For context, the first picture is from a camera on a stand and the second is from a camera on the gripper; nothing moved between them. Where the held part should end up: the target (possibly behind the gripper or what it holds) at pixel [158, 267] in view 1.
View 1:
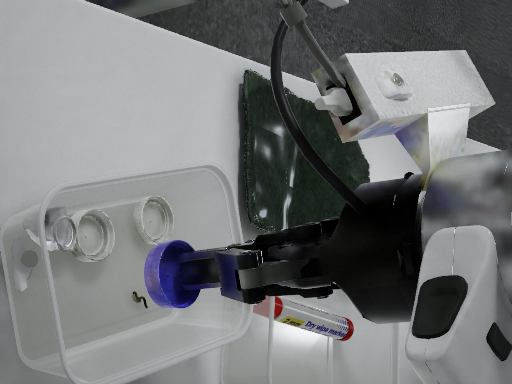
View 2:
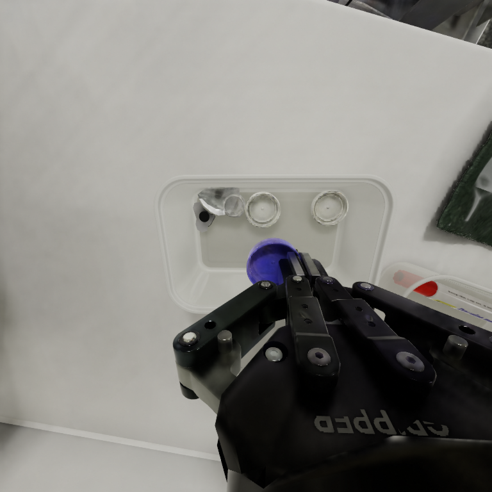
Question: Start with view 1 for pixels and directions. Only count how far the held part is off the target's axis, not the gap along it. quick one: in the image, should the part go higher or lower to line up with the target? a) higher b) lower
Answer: a
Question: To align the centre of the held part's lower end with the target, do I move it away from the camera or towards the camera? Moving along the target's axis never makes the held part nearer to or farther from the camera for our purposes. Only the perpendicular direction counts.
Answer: Towards
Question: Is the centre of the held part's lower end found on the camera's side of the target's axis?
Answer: No
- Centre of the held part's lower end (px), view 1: (166, 275)
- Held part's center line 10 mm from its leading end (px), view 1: (179, 274)
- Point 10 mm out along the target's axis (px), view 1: (171, 266)
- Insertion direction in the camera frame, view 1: [-0.80, 0.12, 0.59]
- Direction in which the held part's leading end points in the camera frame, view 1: [-0.80, 0.12, 0.59]
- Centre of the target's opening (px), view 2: (271, 253)
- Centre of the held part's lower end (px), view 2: (272, 261)
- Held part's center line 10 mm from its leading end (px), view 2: (274, 267)
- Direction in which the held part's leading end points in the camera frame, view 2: [0.03, -0.37, 0.93]
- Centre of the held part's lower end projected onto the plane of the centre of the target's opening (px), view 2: (272, 259)
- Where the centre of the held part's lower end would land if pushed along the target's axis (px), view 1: (161, 275)
